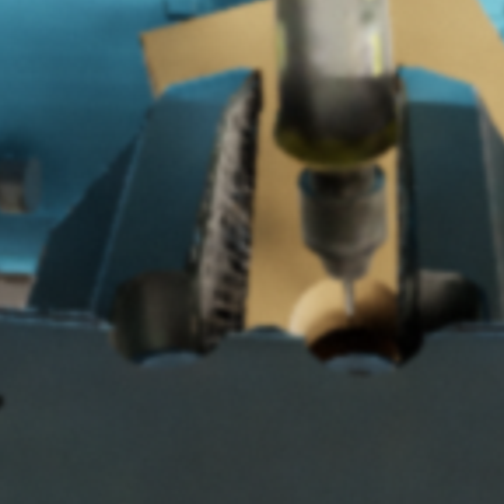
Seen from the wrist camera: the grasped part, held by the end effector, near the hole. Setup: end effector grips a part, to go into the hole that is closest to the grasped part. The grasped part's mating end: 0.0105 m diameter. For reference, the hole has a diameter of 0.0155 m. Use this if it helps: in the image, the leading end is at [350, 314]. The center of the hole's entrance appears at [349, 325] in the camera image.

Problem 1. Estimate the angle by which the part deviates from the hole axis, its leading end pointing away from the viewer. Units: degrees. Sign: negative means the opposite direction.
-22
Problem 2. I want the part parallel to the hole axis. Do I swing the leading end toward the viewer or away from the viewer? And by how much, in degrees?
away, 22 deg
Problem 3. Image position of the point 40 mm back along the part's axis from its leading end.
[332, 35]
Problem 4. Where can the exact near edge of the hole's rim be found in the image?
[352, 378]
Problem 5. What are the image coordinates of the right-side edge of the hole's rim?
[409, 322]
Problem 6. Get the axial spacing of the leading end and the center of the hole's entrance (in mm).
3.6 mm
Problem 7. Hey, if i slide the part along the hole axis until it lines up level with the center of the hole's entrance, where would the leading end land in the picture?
[351, 326]
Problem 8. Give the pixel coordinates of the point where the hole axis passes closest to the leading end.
[349, 313]
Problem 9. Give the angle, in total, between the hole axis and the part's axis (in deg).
22 deg
